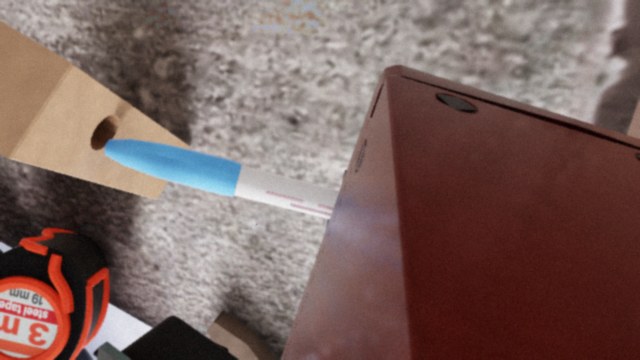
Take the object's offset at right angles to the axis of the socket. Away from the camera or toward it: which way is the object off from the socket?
away
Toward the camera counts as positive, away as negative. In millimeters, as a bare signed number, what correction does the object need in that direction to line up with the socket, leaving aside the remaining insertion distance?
2.1
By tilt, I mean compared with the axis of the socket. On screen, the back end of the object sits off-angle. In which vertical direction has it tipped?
Up
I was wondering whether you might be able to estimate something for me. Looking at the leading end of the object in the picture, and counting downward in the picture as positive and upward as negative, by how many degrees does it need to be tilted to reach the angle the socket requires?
-17°
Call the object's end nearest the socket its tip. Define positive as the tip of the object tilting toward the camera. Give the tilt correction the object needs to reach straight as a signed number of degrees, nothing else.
-10
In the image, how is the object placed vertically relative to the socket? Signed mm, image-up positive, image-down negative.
-4.3 mm
